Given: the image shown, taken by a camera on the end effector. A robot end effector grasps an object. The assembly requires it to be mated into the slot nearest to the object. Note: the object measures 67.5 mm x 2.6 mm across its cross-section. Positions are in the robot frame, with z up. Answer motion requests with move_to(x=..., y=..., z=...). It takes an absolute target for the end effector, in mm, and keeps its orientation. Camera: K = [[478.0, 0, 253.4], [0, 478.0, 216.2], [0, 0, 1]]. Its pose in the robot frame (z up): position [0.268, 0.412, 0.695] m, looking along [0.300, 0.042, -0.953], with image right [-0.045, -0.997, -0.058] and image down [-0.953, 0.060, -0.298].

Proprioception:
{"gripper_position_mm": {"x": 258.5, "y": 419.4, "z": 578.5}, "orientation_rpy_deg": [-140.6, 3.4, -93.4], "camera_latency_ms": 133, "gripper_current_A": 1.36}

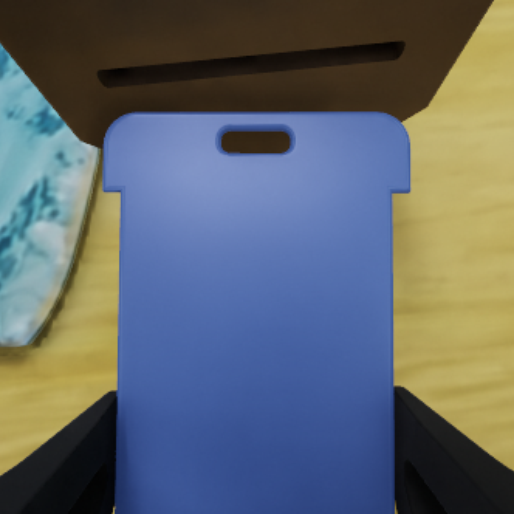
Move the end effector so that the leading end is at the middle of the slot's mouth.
move_to(x=272.7, y=419.9, z=575.6)
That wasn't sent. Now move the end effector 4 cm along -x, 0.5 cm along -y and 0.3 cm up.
move_to(x=218.5, y=414.4, z=581.5)
